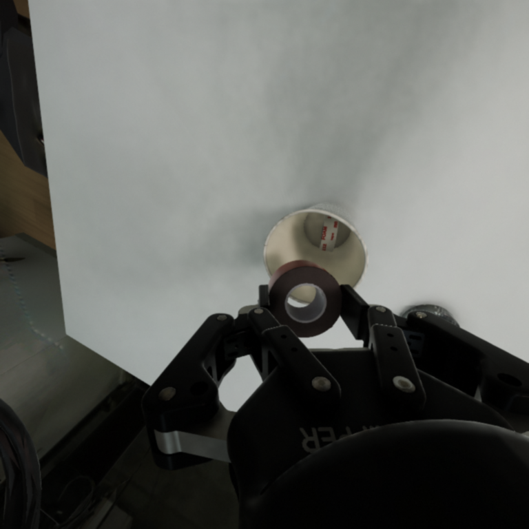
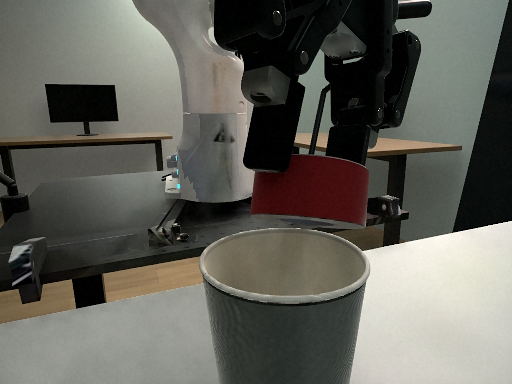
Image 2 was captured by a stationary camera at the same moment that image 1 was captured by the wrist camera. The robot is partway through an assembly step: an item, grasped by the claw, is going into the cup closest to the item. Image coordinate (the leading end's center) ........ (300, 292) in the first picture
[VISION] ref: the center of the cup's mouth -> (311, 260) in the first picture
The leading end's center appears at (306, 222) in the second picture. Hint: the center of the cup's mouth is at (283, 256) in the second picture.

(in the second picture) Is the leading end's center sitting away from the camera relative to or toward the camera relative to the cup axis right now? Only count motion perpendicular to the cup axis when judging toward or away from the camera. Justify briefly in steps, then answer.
The second picture: leading end at (306, 222), cup at (283, 256)
The first picture: leading end at (300, 292), cup at (311, 260)
Let g be the gap along the axis, d the offset away from the second picture's camera, and s the offset to the right in the second picture
s ≈ 11.3 mm
In the second picture it looks 15.7 mm out along the axis: 0.91 g + 0.4 d - 0.01 s = 15.7
In the first picture it looks 27.0 mm out along the axis: 0.38 g - 0.81 d + 0.45 s = 27.0
Solving: g = 24.3 mm, d = -15.7 mm
=> Toward
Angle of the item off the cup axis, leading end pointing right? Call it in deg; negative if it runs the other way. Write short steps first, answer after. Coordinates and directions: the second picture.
Leading end at (306, 222)
20 mm back along its center line: (310, 180)
If it were straight, that would be at (307, 180)
The difference has a component of 3.6 px right
At about 2.19 px/mm, that's 3.6 / 2.19 = 1.6 mm
Its rear end leans asin(1.6 / 20) = 5° that way, so its leading end points left
=> -5
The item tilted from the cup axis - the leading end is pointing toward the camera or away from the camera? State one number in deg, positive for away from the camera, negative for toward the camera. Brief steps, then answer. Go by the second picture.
If it were straight, the item would be seen about 72° from end-on
It's seen about 94° from end-on
Its rear end leans 94 - 72 = 22° away from the camera, so its leading end points toward the camera
=> -22
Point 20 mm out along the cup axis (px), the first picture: (307, 269)
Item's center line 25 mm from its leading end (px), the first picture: (305, 303)
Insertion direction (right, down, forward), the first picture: [0.33, -0.36, 0.87]
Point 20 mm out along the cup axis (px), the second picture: (283, 220)
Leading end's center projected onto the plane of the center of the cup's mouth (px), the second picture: (305, 270)
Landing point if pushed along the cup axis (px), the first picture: (305, 279)
